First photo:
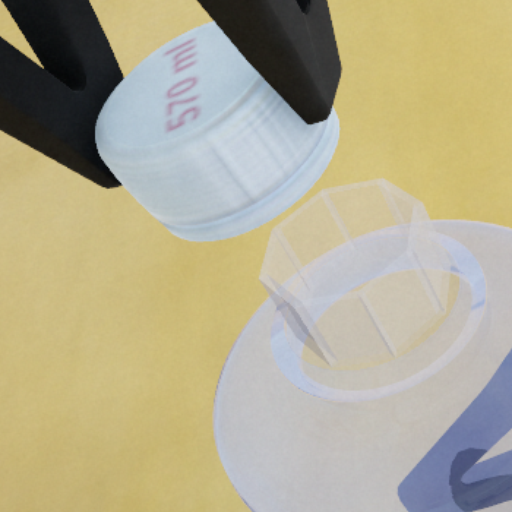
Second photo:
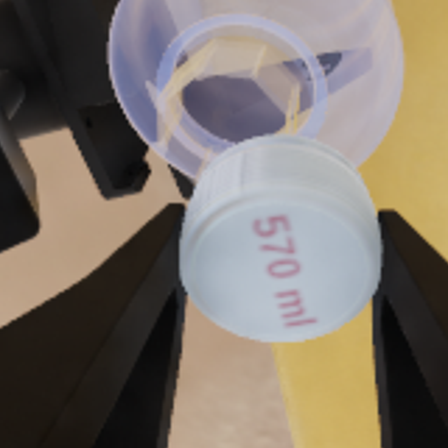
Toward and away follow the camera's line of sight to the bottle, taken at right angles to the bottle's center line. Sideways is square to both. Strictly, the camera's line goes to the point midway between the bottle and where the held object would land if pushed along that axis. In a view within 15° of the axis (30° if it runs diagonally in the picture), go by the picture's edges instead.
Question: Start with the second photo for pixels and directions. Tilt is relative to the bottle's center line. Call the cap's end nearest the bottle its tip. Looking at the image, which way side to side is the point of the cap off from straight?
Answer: Left

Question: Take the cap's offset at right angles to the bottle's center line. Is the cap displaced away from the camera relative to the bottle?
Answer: Yes

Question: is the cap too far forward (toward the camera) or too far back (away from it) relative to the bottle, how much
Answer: too far back, 6.7 mm

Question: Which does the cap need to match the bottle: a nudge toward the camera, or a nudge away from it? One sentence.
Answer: It needs a nudge toward the camera.

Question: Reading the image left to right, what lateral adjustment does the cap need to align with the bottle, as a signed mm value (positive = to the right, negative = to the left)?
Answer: -14.2 mm

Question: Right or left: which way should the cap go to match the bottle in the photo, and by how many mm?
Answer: Left, 14.2 mm
